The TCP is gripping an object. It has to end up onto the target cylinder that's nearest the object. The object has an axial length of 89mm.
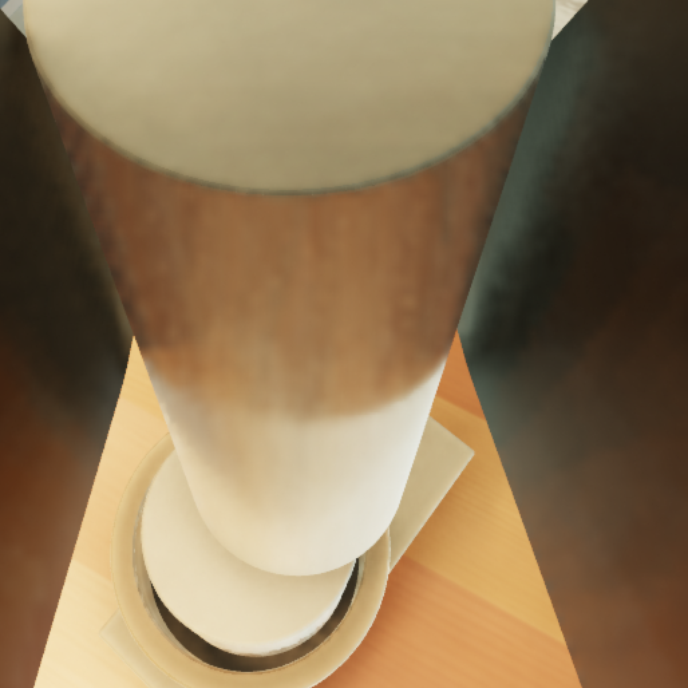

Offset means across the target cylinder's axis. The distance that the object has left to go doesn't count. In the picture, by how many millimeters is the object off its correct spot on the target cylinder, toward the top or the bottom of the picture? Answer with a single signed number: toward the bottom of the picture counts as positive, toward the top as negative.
-7 mm
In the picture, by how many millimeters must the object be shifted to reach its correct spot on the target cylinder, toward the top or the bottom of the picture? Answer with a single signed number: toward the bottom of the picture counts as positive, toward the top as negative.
+7 mm
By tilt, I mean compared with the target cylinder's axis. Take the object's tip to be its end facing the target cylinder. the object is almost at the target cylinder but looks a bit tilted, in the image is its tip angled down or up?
its tip is angled down.
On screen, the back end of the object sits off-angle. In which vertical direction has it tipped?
Up
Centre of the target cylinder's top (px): (250, 522)
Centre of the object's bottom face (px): (297, 459)
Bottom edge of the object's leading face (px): (297, 576)
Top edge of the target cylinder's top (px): (252, 411)
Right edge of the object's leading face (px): (405, 459)
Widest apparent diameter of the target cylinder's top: 235 px
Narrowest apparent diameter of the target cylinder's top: 219 px
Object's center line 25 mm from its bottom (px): (296, 393)
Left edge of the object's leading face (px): (189, 460)
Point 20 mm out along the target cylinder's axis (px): (243, 492)
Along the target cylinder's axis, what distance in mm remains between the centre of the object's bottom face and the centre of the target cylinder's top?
Unclear when looking along the axis: roughly 0 to 10 mm. A look from the side would settle it.
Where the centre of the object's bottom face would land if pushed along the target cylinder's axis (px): (297, 463)
